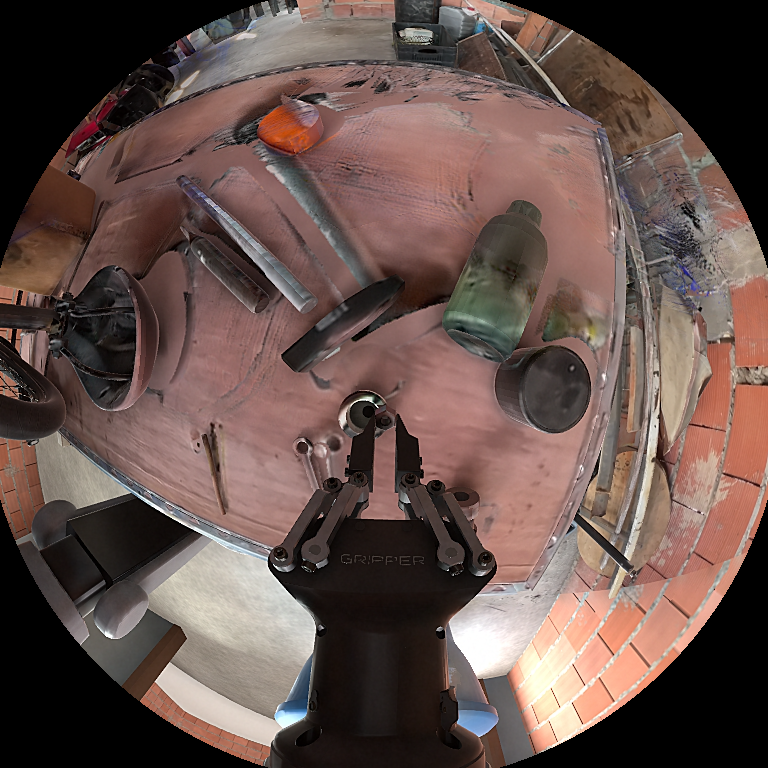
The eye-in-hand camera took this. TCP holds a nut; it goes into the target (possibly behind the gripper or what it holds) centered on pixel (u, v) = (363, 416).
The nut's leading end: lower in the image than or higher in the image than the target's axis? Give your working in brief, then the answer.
Leading end at [385, 414], target at [363, 416]
Gap along the axis ≈ 5.4 mm
Pushed straight in, it lands at [385, 413]
Its miss has a component of 3.4 px up in the image
Scale that way ≈ 1.36 px/mm
Offset = 3.4 / 1.36 = 2.5 mm
Answer: higher
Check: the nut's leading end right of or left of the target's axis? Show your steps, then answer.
Leading end at [385, 414], target at [363, 416]
Gap along the axis ≈ 5.4 mm
Pushed straight in, it lands at [385, 413]
Its miss has a component of 22.1 px right
Scale that way ≈ 1.38 px/mm
Offset = 22.1 / 1.38 = 16.0 mm
Answer: right
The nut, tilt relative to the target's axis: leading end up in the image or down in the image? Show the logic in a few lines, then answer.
Leading end at [385, 414]
10 mm back along its center line: [385, 421]
If it were straight, that would be at [385, 417]
The difference has a component of 4.2 px down in the image
At about 1.47 px/mm, that's 4.2 / 1.47 = 2.9 mm
Its rear end leans asin(2.9 / 10) = 17° that way, so its leading end points up in the image
Answer: up
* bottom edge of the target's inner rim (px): [363, 433]
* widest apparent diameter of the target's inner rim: 35 px
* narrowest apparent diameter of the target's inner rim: 34 px
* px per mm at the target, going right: 1.4
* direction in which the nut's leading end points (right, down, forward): [0.01, -0.33, 0.94]
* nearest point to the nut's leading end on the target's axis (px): [362, 418]
